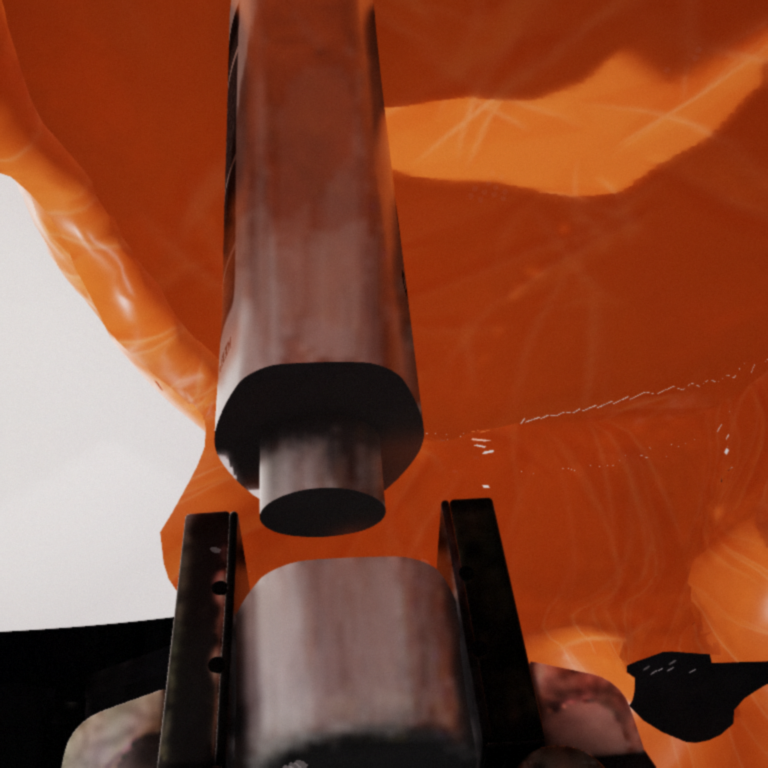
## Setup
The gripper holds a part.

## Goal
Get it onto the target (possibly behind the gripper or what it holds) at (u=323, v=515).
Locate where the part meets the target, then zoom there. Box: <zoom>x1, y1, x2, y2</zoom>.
<zoom>160, 388, 540, 768</zoom>
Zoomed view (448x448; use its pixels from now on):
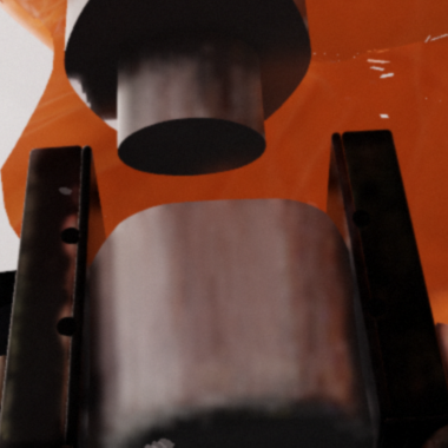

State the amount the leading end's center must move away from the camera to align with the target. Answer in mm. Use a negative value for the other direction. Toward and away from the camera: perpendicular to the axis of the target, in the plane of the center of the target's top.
-2.7

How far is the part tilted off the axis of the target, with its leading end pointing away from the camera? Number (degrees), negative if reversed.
7.0

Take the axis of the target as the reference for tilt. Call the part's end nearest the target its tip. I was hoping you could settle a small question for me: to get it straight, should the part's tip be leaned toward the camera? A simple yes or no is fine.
Yes

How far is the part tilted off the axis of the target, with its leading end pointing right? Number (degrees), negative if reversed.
-0.5

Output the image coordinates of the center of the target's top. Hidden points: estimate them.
(192, 150)

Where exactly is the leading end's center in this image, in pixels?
(219, 289)

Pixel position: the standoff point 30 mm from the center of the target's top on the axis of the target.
(202, 409)

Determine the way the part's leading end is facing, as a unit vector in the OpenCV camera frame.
[-0.08, -0.79, 0.61]

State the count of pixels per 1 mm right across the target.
8.2

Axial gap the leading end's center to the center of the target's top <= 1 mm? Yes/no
No

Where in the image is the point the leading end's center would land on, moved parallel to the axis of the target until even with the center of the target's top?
(212, 157)
